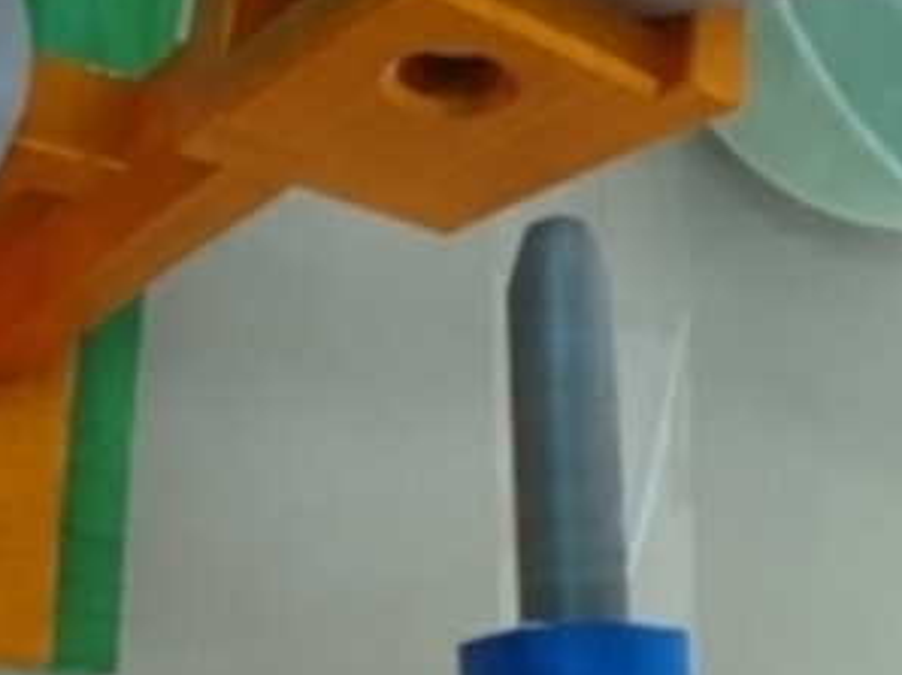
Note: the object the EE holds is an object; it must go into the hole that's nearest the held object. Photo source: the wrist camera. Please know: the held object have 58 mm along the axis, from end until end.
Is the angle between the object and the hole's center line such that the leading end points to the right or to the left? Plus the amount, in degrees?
left, 5°
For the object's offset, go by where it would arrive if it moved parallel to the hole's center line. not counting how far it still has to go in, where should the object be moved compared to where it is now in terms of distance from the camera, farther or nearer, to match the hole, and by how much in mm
farther, 1 mm
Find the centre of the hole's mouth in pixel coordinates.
[450, 83]
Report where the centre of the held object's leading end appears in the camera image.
[557, 226]
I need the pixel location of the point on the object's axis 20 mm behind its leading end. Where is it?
[571, 561]
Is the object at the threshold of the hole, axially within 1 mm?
no
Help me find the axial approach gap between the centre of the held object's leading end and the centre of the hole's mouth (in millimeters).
10 mm
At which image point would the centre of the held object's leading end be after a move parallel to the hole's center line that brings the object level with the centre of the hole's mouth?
[567, 77]
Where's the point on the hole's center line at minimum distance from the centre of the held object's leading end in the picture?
[437, 231]
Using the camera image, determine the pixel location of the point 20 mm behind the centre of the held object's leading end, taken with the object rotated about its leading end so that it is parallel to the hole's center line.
[539, 562]
